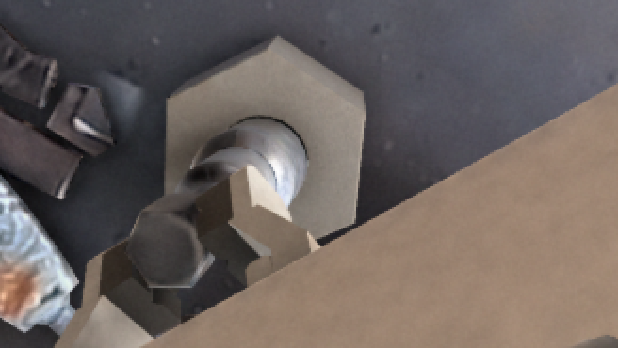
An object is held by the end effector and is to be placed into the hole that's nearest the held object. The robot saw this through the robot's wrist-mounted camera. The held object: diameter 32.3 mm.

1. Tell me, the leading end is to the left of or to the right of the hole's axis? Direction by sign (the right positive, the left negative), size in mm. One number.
0.3
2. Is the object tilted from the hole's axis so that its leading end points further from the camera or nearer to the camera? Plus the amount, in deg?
further, 3°
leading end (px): (261, 164)
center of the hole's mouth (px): (261, 161)
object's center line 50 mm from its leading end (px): (228, 193)
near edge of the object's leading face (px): (277, 121)
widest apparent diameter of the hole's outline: 95 px
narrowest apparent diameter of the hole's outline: 90 px
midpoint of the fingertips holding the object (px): (186, 226)
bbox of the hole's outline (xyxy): [214, 115, 308, 206]
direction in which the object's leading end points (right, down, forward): [0.22, -0.19, 0.96]
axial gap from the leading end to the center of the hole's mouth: 3.1 mm
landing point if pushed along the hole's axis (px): (261, 161)
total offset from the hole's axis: 0.3 mm
